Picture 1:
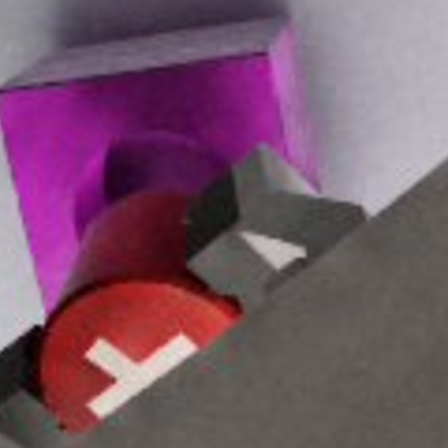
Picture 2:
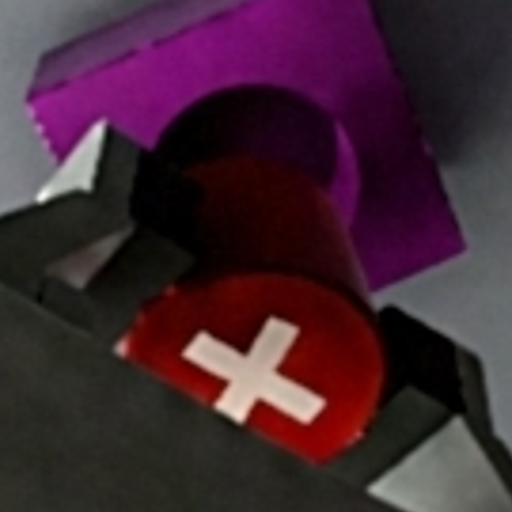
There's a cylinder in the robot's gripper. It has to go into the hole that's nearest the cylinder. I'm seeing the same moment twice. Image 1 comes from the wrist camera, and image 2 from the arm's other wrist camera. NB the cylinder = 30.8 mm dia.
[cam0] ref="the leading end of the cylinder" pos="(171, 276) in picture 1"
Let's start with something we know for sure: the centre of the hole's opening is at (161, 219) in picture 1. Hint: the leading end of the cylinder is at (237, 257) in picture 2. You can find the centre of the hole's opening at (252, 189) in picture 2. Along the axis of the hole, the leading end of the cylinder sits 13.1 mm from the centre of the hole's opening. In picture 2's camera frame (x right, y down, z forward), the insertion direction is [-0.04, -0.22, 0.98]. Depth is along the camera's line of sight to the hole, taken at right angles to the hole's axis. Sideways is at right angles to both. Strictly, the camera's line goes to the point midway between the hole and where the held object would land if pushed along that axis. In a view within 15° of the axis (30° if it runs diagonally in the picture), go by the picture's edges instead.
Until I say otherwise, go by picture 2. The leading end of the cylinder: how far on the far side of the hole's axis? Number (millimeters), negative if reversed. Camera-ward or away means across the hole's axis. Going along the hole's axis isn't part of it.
5

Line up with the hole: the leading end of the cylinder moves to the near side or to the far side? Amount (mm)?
near side, 5 mm

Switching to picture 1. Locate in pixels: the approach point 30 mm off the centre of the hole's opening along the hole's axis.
(113, 294)

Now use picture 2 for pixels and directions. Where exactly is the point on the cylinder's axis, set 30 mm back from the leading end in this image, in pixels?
(257, 379)

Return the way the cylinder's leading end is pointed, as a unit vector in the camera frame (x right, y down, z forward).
[-0.03, -0.33, 0.94]

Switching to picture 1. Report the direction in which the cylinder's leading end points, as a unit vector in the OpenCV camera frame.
[0.09, -0.26, 0.96]

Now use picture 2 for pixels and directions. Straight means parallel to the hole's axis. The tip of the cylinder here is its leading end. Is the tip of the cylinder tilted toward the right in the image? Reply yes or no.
yes

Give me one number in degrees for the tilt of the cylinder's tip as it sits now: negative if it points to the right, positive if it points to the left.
-2°

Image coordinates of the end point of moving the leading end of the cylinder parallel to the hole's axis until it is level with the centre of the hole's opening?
(230, 225)

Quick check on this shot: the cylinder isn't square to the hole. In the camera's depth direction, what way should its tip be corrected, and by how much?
Away from the camera, 7°

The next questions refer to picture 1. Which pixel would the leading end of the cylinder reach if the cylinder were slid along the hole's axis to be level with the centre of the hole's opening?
(187, 244)

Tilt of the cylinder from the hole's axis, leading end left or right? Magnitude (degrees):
left, 7 degrees

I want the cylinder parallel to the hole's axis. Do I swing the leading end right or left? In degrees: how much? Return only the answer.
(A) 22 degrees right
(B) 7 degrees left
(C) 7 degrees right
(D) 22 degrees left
C

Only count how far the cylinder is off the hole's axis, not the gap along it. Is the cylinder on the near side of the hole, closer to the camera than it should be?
No
